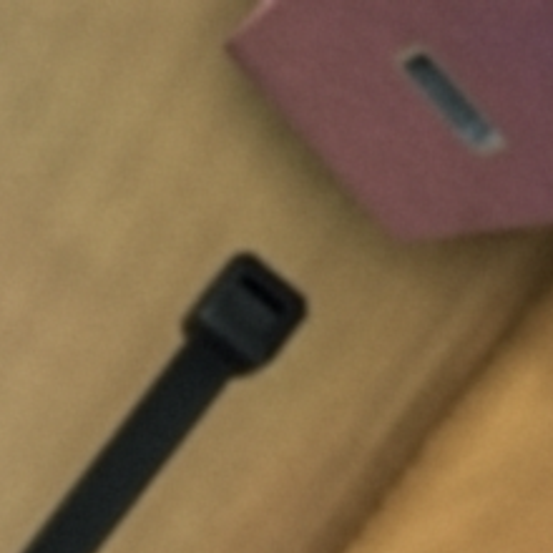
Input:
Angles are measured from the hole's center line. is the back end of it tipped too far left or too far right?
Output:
right
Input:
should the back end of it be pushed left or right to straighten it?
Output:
left
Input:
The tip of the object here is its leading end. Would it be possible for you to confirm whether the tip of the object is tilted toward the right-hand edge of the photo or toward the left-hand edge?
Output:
It is tilted toward the left-hand edge.
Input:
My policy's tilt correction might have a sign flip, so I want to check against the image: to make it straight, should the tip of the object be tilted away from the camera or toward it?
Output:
The tip should be tilted toward the camera.
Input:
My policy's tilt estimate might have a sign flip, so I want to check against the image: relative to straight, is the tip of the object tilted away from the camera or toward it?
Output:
The tip is tilted away from the camera.
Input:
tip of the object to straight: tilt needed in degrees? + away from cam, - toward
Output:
-11°
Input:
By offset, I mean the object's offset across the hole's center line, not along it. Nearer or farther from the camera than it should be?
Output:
nearer
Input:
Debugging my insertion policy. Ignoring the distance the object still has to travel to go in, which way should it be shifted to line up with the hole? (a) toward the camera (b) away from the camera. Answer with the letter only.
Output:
b
